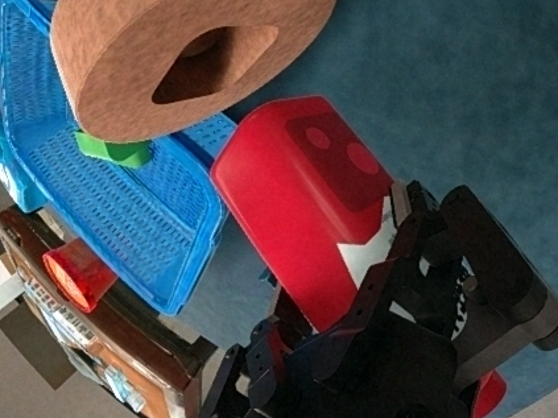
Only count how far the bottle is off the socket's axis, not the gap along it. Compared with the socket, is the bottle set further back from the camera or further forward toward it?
Further back
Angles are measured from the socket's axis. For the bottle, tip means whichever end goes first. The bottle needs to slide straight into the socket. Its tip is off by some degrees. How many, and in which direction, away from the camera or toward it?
11 degrees, away from the camera.
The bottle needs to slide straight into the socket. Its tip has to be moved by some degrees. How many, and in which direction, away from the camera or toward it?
11 degrees, toward the camera.
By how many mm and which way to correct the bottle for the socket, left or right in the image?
4.1 mm left
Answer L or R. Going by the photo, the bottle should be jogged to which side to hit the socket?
L
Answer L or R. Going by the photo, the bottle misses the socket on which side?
R
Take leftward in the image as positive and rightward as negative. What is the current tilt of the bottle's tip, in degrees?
4°
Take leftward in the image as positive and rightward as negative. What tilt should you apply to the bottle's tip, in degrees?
-4°
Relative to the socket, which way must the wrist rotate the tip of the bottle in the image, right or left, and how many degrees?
Right, 4 degrees
